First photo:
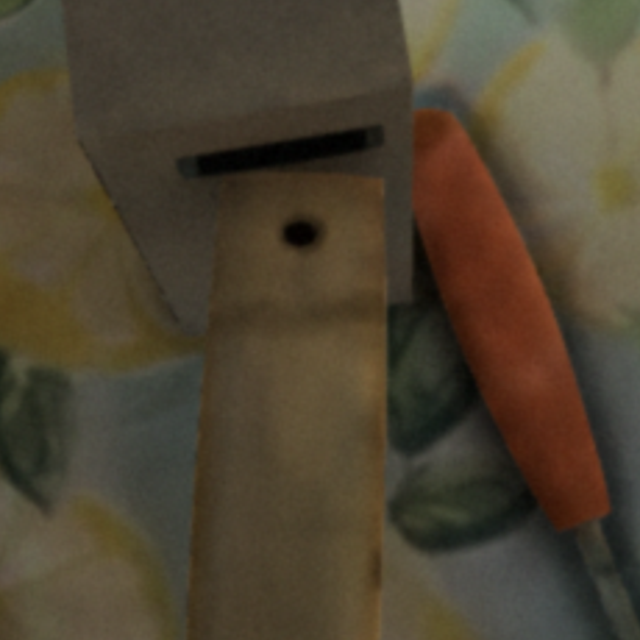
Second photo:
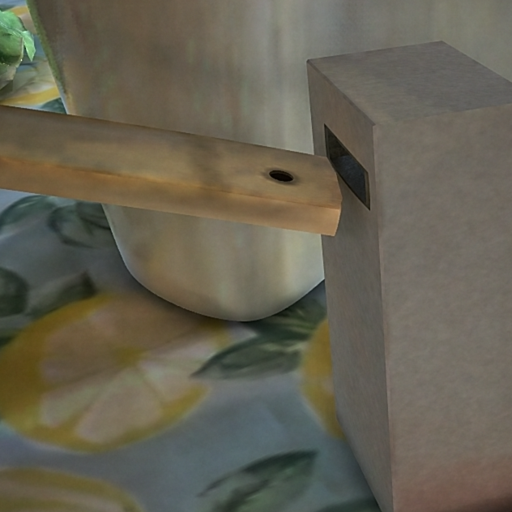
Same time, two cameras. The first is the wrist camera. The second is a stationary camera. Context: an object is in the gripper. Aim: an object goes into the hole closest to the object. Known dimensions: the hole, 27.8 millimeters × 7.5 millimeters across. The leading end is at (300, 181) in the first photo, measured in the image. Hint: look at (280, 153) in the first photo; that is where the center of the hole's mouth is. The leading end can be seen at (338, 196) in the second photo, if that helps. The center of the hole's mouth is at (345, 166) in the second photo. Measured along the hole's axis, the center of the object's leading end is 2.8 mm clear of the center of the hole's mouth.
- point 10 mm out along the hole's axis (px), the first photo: (289, 211)
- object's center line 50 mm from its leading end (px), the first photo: (291, 452)
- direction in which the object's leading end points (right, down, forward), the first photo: [0.03, -0.86, 0.51]
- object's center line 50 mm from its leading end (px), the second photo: (94, 159)
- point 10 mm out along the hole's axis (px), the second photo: (300, 173)
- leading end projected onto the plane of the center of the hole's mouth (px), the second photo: (350, 194)
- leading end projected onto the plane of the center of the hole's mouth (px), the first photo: (298, 165)

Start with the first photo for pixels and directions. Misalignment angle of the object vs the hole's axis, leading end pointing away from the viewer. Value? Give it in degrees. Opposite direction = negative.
16

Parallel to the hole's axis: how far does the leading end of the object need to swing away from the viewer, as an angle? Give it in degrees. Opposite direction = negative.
-16

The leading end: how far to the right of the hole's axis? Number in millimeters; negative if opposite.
2

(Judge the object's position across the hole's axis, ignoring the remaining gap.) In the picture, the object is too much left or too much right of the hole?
Too much right

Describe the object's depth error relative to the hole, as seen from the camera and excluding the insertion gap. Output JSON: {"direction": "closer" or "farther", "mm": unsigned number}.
{"direction": "farther", "mm": 6}

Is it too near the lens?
No

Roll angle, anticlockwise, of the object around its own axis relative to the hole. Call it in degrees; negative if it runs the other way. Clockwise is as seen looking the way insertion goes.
-5

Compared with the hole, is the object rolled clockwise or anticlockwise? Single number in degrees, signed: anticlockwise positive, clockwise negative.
-5

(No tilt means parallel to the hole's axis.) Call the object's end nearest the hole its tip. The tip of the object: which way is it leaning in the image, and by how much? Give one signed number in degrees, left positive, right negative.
-8°
